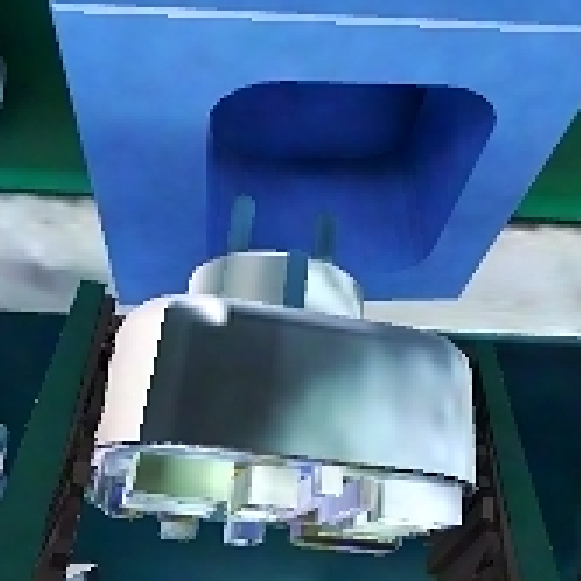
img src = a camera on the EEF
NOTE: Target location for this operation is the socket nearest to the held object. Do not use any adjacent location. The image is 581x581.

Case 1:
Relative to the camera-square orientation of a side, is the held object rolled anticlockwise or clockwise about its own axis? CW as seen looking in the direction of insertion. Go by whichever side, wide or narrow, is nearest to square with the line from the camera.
Clockwise
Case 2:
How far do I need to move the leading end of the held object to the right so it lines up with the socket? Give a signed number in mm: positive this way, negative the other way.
11.2
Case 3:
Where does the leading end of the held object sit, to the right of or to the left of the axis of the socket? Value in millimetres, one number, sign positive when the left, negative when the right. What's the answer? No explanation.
11.2
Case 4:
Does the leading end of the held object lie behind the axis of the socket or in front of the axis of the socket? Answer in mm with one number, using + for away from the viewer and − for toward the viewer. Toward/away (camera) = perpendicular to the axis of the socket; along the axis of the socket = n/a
-1.5
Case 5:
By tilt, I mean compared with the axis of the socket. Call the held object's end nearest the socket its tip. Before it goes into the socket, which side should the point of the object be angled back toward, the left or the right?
It should be angled back toward the left.
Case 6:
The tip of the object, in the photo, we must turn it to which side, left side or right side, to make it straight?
left
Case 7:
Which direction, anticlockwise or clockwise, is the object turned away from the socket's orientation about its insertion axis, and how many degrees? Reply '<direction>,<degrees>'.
clockwise,9
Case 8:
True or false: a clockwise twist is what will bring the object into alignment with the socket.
False
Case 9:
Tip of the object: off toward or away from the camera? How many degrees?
Toward, 2°
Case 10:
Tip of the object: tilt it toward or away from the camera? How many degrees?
Away, 2°
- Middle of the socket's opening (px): [336, 197]
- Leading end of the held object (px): [287, 204]
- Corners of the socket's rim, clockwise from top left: [206, 78], [515, 87], [420, 274], [207, 277]
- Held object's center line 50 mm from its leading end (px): [260, 444]
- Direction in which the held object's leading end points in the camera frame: [0.06, -0.81, 0.58]
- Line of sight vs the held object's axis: 62°
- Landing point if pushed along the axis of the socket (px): [287, 197]
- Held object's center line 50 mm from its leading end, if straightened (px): [296, 441]
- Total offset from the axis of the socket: 11.3 mm
